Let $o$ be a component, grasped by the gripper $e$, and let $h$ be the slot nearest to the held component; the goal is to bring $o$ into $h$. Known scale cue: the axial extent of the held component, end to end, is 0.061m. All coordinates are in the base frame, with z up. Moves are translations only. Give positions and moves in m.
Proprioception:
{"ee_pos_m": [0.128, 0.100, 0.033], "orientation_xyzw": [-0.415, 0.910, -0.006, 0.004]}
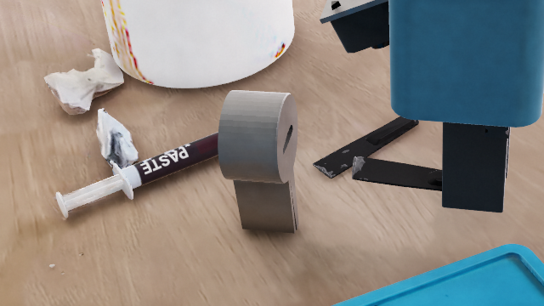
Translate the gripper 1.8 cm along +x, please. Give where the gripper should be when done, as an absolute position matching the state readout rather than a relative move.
[0.146, 0.100, 0.033]
